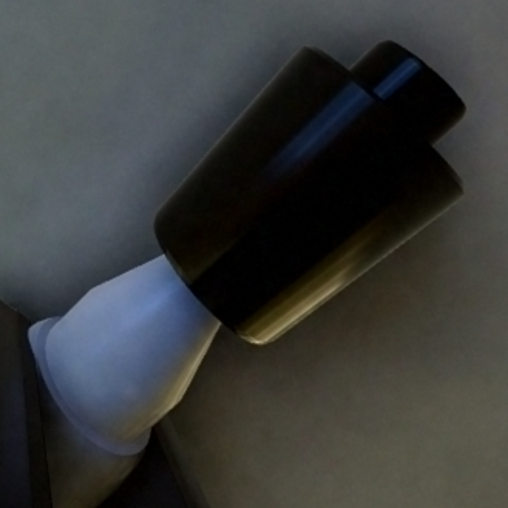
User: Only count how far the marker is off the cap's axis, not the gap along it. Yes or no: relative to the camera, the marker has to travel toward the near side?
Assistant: Yes
